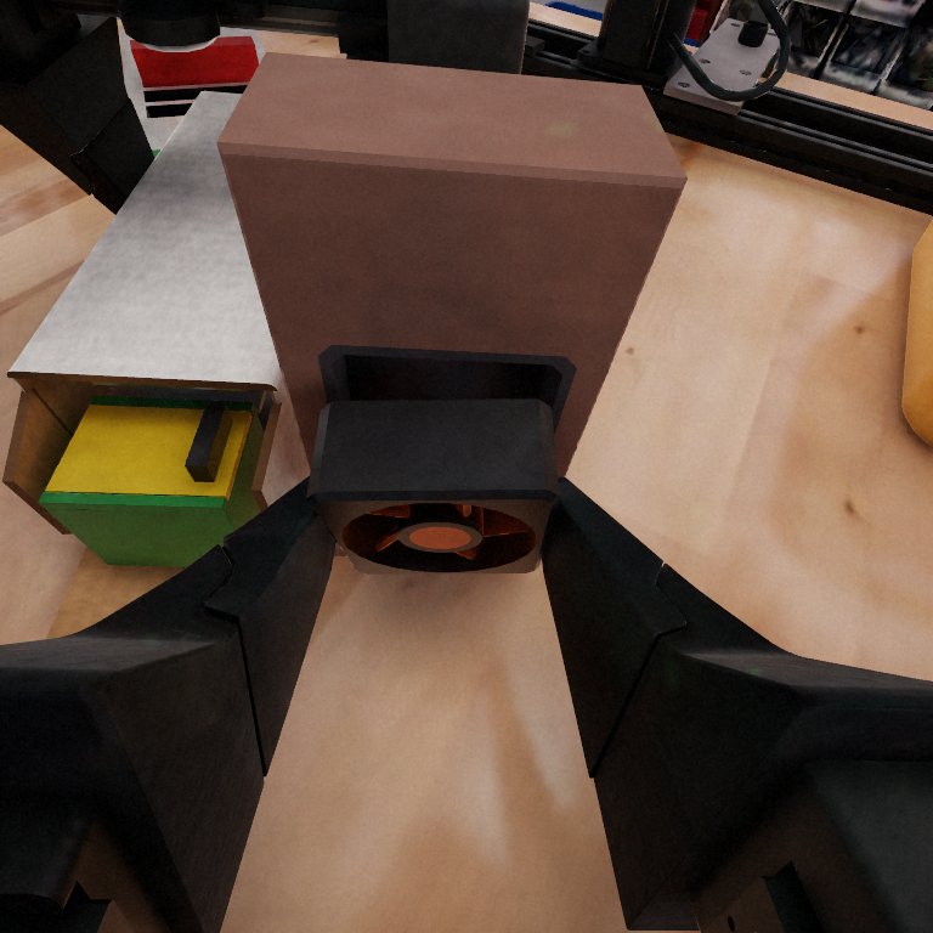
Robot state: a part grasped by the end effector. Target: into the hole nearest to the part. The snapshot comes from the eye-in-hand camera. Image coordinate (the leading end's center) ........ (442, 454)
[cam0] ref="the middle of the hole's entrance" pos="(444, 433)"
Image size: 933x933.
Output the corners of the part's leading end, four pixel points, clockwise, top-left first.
(317, 397), (552, 393), (533, 495), (364, 497)
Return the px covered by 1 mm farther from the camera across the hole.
2.9
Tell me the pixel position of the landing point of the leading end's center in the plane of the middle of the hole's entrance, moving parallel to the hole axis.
(443, 435)
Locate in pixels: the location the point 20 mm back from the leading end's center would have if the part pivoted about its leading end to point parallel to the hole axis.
(441, 538)
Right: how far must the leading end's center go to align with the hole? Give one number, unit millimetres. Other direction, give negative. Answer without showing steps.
0
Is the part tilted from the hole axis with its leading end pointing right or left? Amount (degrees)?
right, 1°
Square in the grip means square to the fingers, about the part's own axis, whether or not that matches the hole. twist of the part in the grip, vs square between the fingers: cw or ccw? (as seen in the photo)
ccw
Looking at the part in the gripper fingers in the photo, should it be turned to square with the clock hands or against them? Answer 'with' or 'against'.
with
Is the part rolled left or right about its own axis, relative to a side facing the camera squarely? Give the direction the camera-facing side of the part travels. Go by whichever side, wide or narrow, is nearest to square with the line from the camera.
left
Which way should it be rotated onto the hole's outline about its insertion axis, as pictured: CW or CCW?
CW
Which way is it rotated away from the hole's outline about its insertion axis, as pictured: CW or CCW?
CCW
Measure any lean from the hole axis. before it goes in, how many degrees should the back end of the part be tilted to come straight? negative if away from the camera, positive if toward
+7°
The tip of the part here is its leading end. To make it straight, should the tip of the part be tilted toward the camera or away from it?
The tip should be tilted 7° away from the camera.
